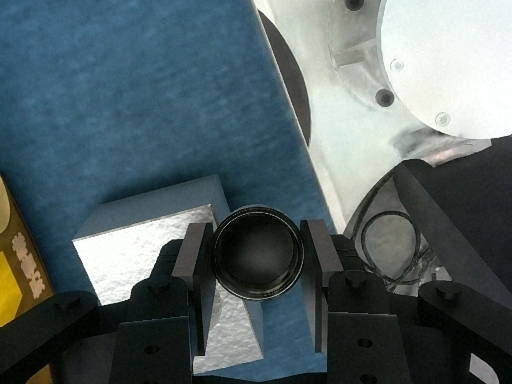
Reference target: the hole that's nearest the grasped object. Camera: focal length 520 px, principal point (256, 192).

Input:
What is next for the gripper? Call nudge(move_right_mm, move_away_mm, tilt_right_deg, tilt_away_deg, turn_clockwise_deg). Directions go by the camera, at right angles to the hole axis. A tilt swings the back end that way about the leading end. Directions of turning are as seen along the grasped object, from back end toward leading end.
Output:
nudge(-22.0, 29.5, 2, 16, 0)
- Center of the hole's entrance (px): (180, 305)
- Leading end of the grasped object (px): (257, 246)
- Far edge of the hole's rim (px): (176, 339)
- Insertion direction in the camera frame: [0.00, -0.37, 0.93]
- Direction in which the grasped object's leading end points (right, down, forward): [0.00, -0.09, 1.00]
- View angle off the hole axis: 35°
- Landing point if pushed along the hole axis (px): (257, 236)
